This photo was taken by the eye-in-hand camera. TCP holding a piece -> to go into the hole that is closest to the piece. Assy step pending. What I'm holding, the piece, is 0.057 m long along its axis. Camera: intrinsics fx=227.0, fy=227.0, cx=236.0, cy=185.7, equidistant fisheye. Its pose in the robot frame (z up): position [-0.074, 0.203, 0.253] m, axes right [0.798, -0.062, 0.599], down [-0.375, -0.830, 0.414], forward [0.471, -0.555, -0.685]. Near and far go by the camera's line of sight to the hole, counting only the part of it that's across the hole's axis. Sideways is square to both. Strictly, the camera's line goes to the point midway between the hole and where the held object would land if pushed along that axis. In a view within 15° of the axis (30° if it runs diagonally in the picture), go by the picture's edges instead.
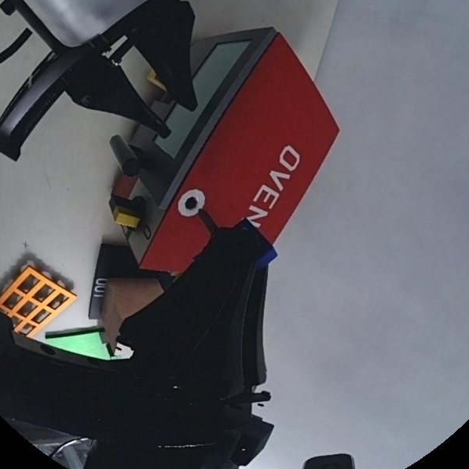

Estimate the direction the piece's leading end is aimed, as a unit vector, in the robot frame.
[0.12, 0.02, -0.99]
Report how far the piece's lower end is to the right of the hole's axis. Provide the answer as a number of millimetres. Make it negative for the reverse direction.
+0.8
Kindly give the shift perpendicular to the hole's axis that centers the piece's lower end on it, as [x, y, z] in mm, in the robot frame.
[-0.5, -0.7, 0.0]
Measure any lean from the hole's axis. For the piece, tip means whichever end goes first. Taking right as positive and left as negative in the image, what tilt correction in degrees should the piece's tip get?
-7°
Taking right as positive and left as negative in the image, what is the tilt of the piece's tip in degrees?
7°
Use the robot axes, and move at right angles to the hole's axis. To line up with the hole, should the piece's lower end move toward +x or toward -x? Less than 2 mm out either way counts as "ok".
ok
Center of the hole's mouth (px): [191, 203]
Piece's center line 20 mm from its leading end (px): [213, 228]
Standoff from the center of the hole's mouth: 10.3 mm
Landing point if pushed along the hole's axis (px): [192, 202]
